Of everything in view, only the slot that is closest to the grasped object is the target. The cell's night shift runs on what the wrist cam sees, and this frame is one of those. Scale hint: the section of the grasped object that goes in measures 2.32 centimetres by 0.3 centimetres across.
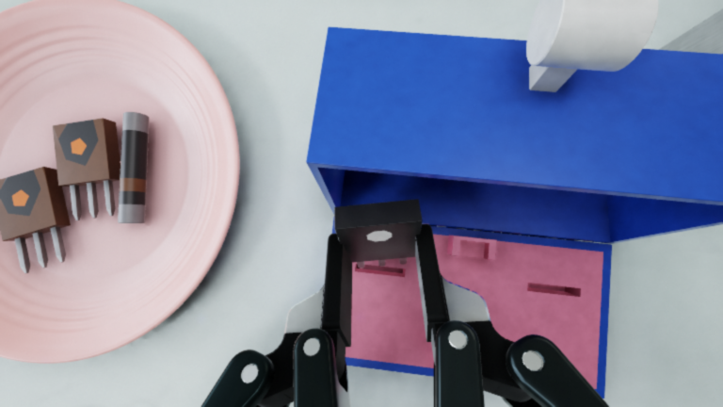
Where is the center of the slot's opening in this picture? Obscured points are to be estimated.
[380, 270]

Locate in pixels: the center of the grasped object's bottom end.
[382, 265]

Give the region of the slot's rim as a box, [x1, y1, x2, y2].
[354, 263, 405, 277]

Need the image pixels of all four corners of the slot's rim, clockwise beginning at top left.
[355, 263], [405, 268], [404, 277], [354, 271]

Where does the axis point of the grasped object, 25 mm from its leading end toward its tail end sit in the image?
[380, 245]

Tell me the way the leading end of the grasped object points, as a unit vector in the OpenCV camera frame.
[0.09, 0.50, 0.86]

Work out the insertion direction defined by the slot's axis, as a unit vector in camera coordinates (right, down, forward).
[0.05, 0.08, 1.00]

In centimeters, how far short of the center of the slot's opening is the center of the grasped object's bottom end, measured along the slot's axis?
Can't tell exactly from nearly end-on: probably 0.00 to 0.50 cm. A side view would settle it.

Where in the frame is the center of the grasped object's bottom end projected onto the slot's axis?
[380, 270]

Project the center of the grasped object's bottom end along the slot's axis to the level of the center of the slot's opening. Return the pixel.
[382, 265]

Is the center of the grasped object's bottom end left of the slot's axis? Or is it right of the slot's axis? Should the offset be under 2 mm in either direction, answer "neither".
neither

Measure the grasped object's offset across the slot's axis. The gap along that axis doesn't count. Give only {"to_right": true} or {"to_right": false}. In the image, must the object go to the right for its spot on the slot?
{"to_right": false}

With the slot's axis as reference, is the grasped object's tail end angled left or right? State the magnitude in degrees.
2.5° left

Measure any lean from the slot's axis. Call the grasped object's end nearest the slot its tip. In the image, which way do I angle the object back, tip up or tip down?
Tip up

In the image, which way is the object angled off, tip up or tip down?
Tip down

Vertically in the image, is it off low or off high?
High

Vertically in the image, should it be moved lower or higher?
Lower

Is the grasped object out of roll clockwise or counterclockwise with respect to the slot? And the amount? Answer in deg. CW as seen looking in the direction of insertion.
11.3° counterclockwise

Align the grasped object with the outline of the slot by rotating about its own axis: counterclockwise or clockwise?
clockwise
